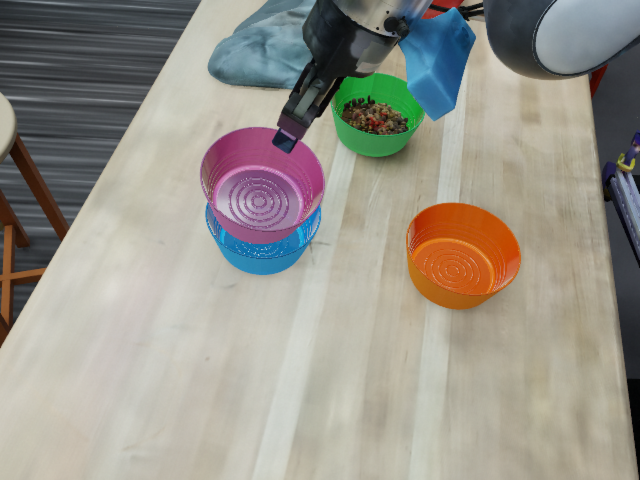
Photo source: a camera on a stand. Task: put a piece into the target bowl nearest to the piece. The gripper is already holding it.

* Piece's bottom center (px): (258, 204)
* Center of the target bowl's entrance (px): (263, 211)
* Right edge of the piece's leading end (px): (303, 207)
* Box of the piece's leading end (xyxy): [211, 166, 303, 244]
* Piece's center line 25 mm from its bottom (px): (261, 190)
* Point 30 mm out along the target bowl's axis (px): (264, 192)
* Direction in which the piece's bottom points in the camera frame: [-0.20, 0.48, 0.86]
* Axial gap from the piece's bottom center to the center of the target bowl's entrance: 1.2 cm
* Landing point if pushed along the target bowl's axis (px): (258, 211)
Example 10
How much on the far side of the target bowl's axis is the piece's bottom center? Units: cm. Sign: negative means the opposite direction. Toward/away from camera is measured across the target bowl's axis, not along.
0.0
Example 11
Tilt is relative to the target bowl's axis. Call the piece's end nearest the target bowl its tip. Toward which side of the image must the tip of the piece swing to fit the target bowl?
Right
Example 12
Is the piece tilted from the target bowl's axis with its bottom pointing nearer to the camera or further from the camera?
Further
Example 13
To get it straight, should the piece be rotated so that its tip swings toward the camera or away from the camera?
Toward the camera
